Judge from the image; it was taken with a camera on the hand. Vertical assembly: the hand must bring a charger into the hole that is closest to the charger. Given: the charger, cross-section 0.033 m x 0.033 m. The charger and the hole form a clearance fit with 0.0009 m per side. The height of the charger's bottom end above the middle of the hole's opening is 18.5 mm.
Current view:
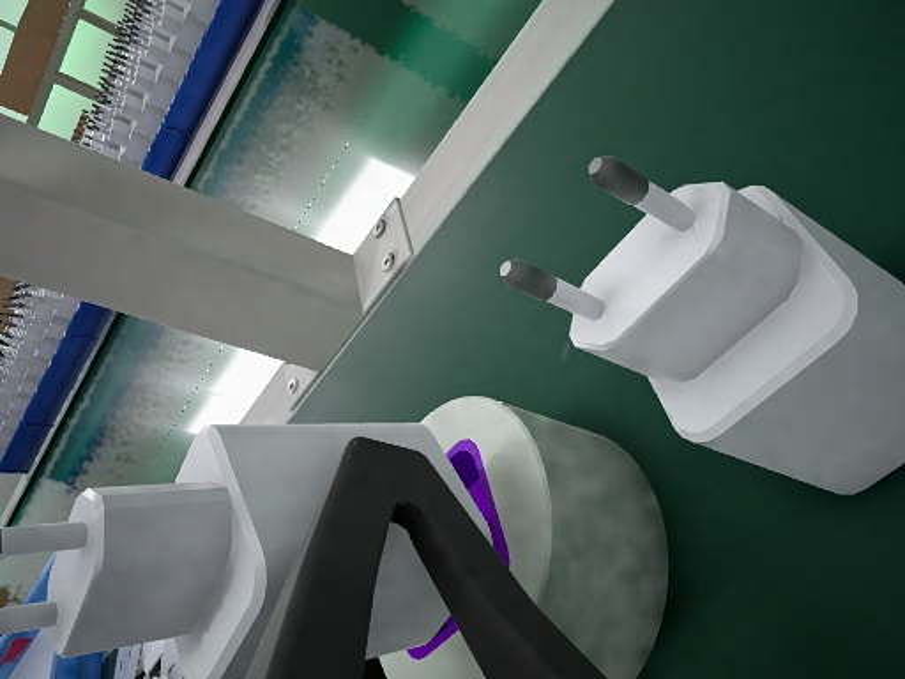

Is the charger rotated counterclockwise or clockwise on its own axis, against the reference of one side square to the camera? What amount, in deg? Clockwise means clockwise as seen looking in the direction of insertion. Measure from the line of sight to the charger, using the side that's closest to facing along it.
Counterclockwise, 34°
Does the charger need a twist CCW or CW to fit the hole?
It needs a 7° twist CW.
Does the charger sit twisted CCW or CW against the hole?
It sits twisted 7° CCW.
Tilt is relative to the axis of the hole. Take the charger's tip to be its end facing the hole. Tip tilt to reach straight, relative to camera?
5° toward the camera.
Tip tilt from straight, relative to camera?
5° away from the camera.
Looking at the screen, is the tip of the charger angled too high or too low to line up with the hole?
Too high
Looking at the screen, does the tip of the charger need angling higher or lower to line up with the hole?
Lower
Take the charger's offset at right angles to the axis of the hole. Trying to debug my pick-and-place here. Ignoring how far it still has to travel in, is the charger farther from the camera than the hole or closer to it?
Closer
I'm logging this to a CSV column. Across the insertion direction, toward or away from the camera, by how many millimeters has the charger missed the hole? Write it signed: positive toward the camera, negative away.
19
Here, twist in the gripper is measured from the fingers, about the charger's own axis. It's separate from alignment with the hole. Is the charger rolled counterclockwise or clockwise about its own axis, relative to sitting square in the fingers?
Counterclockwise
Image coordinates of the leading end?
(420, 532)
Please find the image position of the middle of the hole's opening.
(440, 546)
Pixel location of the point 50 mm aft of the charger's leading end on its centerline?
(158, 564)
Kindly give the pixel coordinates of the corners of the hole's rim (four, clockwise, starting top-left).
(468, 439), (508, 577), (411, 657), (388, 521)
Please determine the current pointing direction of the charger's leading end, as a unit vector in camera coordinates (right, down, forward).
[0.76, 0.07, 0.65]
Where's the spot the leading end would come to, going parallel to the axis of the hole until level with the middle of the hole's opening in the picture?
(494, 546)
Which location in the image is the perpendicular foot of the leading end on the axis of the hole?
(370, 533)
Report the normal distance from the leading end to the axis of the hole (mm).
19 mm
